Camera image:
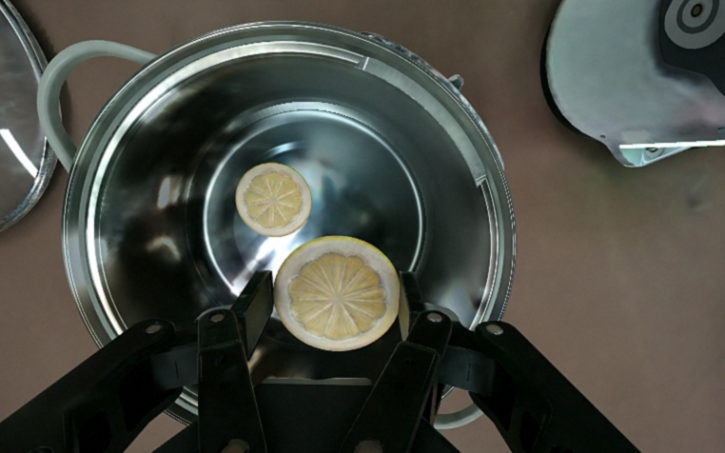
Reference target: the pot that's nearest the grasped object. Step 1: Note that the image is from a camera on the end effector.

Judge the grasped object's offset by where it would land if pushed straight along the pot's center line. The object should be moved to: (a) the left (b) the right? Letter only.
a
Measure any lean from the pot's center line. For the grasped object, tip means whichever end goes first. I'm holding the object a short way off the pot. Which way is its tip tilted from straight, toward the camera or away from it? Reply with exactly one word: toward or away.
toward
